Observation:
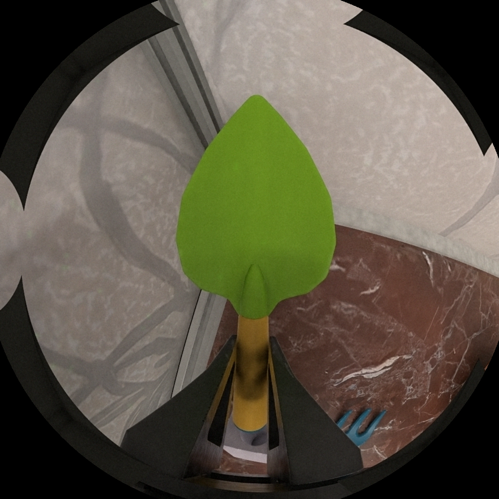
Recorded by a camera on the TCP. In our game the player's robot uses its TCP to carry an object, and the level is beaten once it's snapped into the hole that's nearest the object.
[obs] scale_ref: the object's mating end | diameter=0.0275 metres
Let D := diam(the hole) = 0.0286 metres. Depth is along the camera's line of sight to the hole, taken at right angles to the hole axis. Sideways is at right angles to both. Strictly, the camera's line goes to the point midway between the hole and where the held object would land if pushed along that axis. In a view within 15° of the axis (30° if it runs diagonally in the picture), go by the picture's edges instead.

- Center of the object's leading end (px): [250, 420]
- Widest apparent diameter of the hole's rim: 33 px
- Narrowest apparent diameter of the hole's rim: 26 px
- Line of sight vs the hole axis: 25.6°
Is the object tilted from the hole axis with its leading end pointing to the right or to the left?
Left
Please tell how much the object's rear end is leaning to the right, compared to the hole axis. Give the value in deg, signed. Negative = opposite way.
14.7
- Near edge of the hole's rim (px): [264, 443]
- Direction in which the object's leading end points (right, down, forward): [-0.01, 0.99, 0.13]
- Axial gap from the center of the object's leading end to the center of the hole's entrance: 21.5 mm
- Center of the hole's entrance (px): [256, 432]
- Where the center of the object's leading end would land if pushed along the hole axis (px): [256, 429]
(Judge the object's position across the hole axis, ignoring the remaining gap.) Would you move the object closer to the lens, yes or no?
Yes
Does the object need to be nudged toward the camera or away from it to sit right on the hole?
Toward it
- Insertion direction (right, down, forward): [0.25, 0.95, 0.17]
